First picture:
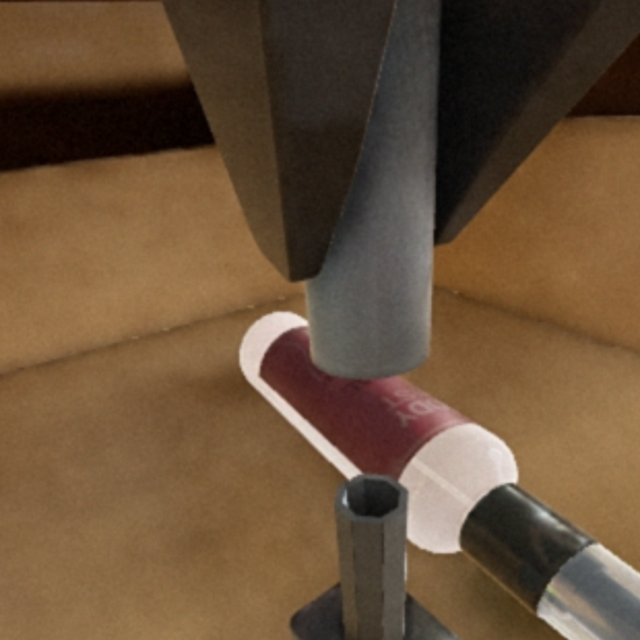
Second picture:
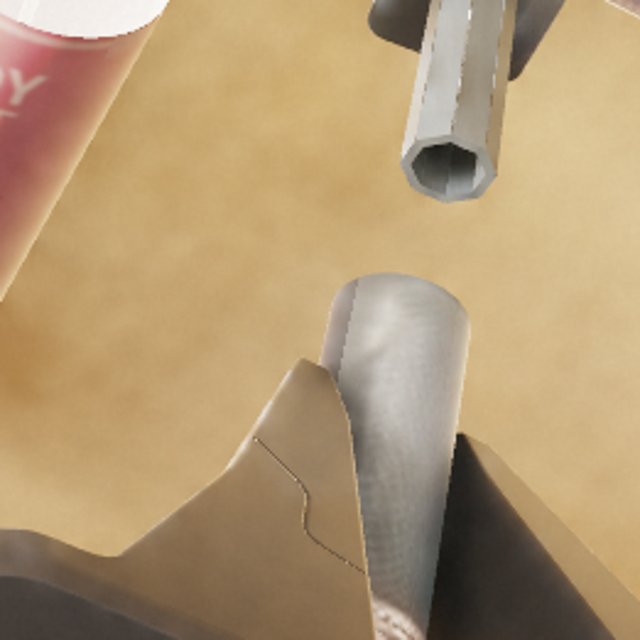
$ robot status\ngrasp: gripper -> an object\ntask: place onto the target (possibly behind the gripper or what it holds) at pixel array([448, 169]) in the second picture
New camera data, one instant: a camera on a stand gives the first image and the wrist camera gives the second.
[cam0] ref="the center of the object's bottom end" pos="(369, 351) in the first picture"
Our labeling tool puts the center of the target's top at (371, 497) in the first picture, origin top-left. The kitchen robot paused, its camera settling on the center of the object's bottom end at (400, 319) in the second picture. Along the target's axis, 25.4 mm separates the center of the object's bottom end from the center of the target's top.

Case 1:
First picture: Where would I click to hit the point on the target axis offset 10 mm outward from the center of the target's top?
(370, 450)

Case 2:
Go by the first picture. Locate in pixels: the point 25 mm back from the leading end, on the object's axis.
(363, 155)

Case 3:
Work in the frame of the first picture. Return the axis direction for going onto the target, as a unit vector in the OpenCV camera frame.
[0.08, 0.82, 0.56]

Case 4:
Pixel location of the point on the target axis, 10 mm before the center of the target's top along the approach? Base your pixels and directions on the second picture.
(439, 223)

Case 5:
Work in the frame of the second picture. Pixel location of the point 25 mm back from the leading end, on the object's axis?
(367, 499)

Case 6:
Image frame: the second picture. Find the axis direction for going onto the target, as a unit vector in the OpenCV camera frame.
[0.20, -0.64, 0.74]

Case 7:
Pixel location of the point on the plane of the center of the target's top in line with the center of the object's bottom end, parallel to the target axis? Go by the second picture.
(425, 174)

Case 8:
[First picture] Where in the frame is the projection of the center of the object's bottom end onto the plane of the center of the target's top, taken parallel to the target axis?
(372, 484)

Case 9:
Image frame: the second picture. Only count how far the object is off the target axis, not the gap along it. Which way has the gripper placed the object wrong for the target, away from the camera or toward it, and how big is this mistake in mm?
Away from the camera, 2 mm.

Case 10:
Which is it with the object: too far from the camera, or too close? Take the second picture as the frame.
Too far from the camera, 2 mm.

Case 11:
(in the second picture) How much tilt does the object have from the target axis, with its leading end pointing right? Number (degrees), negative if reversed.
0.4
